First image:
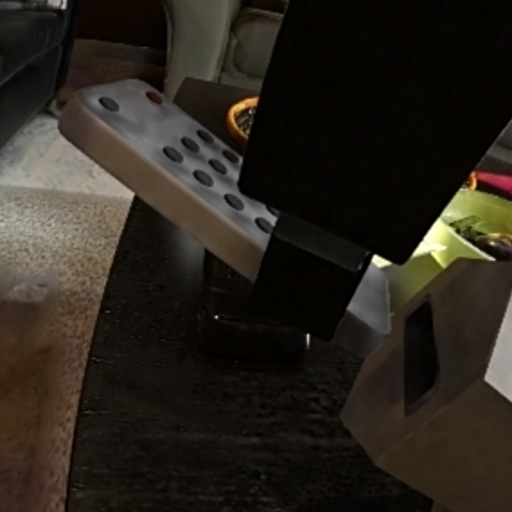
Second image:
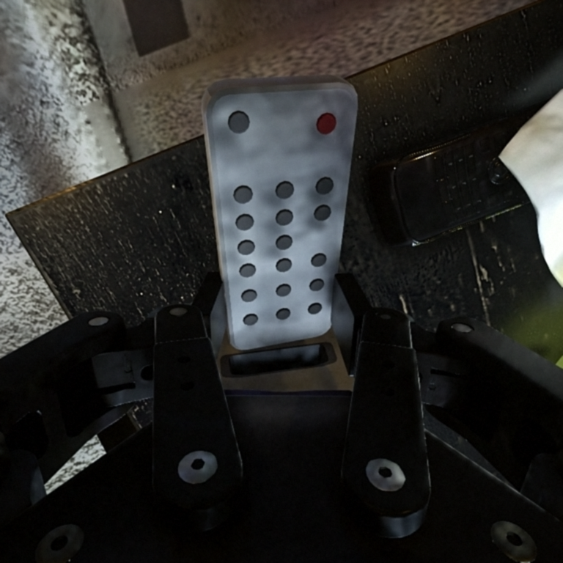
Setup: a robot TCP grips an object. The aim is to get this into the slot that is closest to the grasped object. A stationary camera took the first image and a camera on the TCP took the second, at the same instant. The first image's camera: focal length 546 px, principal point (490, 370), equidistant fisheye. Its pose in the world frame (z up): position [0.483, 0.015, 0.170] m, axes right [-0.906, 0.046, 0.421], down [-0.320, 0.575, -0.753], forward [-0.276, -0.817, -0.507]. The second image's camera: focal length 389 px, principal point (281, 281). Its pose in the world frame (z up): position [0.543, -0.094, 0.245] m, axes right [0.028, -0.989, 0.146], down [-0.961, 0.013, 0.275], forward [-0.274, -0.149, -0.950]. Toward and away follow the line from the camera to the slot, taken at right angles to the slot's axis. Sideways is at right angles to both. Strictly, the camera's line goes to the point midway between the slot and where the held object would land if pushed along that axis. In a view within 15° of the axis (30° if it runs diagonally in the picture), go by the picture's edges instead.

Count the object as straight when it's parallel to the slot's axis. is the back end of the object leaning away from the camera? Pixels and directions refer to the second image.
yes

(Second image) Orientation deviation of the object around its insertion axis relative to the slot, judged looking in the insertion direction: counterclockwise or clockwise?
counterclockwise

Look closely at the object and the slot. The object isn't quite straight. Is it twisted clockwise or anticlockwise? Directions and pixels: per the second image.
anticlockwise

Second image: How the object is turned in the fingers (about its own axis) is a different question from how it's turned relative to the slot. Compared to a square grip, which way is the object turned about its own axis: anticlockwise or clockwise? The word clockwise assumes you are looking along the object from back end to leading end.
Anticlockwise

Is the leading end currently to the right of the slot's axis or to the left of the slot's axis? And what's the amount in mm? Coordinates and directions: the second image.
0 mm

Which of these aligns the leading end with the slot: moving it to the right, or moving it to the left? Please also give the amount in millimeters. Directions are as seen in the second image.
0 mm

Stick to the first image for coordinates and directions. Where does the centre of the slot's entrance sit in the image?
(419, 346)

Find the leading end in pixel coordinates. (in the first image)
(380, 316)

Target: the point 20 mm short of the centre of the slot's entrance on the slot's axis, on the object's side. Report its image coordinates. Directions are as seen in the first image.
(368, 305)

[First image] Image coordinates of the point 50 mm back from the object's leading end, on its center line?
(237, 206)

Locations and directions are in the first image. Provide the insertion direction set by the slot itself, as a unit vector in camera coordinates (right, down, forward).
[0.65, 0.55, 0.52]

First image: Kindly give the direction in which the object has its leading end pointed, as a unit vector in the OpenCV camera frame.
[0.68, 0.53, 0.51]

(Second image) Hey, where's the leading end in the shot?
(279, 336)

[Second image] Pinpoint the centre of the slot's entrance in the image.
(278, 359)

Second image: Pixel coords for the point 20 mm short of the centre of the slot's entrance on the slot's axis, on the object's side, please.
(278, 329)

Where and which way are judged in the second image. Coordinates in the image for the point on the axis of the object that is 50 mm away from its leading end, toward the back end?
(280, 237)

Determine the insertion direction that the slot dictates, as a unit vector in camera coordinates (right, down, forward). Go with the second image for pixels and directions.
[0.00, 0.77, 0.64]

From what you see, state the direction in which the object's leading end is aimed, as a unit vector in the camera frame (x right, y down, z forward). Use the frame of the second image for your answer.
[-0.01, 0.79, 0.62]

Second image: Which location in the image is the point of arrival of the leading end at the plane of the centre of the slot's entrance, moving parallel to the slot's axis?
(279, 358)

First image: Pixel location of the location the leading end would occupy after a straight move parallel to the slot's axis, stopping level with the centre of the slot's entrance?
(418, 346)
